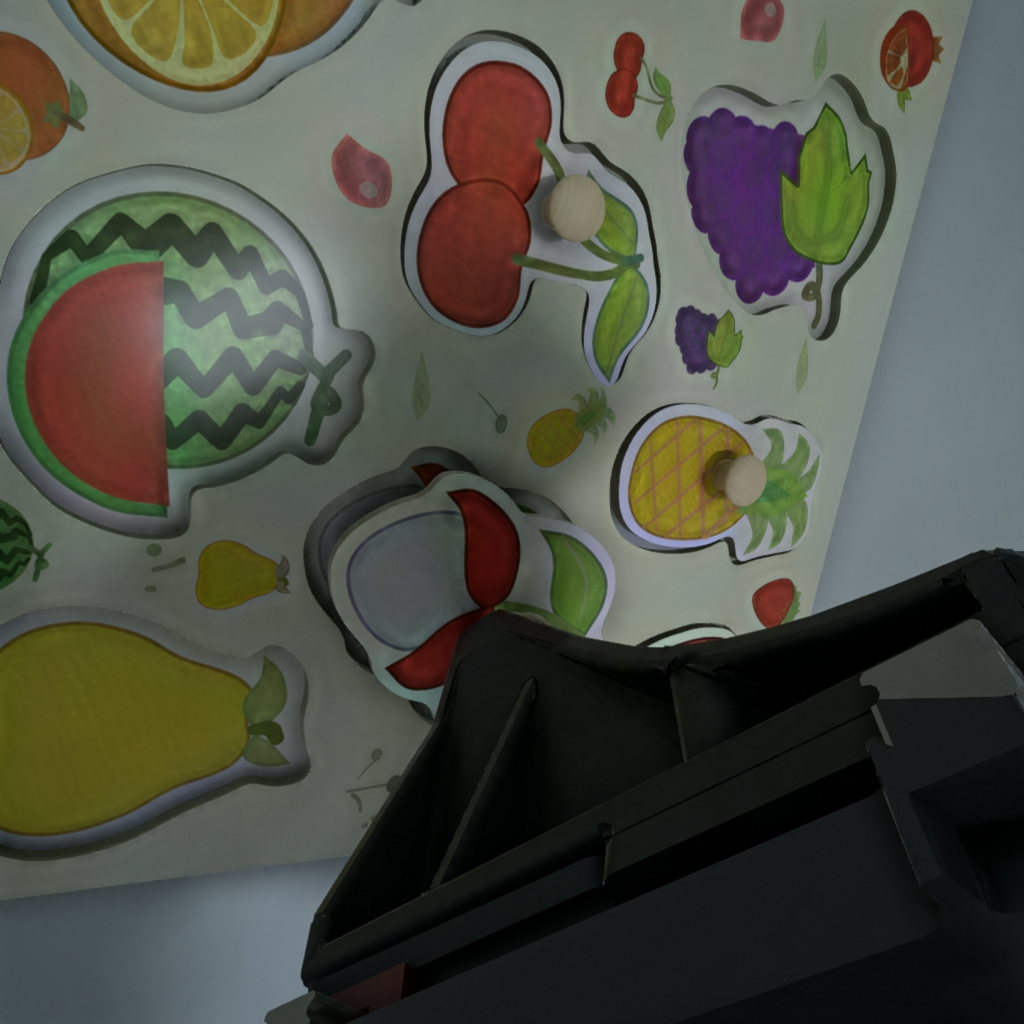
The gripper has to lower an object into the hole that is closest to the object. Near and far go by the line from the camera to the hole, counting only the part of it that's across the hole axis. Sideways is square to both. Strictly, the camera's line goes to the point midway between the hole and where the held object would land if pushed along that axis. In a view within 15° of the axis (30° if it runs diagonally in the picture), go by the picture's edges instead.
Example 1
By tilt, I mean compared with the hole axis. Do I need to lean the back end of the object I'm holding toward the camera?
No.

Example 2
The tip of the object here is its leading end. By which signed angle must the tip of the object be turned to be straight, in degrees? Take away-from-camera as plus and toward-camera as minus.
-6°

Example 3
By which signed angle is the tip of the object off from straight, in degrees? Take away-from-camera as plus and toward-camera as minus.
+6°

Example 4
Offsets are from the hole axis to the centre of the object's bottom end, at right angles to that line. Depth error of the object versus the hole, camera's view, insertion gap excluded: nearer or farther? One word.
farther

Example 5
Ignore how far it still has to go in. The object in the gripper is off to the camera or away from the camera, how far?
Away from the camera, 5.5 mm.

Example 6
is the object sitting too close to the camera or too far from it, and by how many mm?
too far from the camera, 5.5 mm

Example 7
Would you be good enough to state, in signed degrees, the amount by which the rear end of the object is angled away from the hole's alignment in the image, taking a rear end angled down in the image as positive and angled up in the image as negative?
+4°
